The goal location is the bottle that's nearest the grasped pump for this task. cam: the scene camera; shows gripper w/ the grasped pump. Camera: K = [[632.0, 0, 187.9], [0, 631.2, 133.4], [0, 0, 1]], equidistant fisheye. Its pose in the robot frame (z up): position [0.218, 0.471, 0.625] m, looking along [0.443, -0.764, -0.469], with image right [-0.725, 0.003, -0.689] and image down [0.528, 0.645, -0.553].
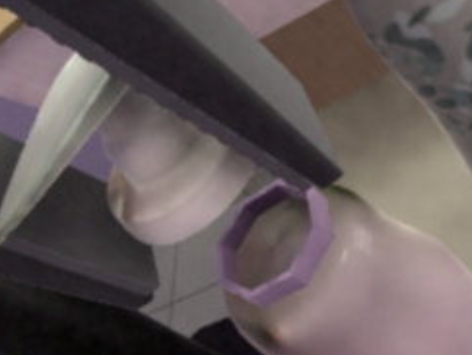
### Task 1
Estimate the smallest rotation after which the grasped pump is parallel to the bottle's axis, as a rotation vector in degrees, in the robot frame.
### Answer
[-1, 3, 0]

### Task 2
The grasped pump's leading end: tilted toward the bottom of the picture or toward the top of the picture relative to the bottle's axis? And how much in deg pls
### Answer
3° down

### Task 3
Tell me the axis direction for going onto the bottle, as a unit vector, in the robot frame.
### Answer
[0.00, 0.00, -1.00]

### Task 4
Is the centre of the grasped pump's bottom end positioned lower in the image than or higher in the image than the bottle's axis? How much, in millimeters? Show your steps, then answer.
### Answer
Leading end at (195, 171), bottle at (263, 235)
Gap along the axis ≈ 21.2 mm
Pushed straight on, it lands at (269, 228)
Its miss has a component of 8.9 px toward the top of the picture
Scale that way ≈ 5.16 px/mm
Offset = 8.9 / 5.16 = 1.7 mm
Answer: 1.7 mm higher

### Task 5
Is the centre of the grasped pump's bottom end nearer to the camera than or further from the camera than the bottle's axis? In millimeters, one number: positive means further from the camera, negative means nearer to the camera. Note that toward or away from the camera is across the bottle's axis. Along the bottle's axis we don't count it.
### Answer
-0.2

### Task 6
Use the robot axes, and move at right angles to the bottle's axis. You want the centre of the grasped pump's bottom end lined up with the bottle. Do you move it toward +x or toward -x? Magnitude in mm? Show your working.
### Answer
Move toward the bottom of the picture ≈ 1.7 mm, along [0.84, 0.55, 0.00]
Move further from the camera ≈ 0.2 mm, along [0.55, -0.84, 0.00]
x: 1.7 × 0.84 + 0.2 × 0.55 = 1.5 mm
Answer: 1.5 mm +x

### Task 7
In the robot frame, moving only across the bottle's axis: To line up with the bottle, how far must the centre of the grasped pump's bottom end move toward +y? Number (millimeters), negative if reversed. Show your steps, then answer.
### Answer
Move toward the bottom of the picture ≈ 1.7 mm, along [0.84, 0.55, 0.00]
Move further from the camera ≈ 0.2 mm, along [0.55, -0.84, 0.00]
y: 1.7 × 0.55 + 0.2 × -0.84 = 0.8 mm
Answer: 0.8
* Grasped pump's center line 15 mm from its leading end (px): (136, 121)
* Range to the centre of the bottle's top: 12.3 cm
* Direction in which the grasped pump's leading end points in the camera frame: [0.65, 0.59, 0.48]
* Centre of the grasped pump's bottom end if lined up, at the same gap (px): (188, 179)
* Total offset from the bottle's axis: 1.7 mm
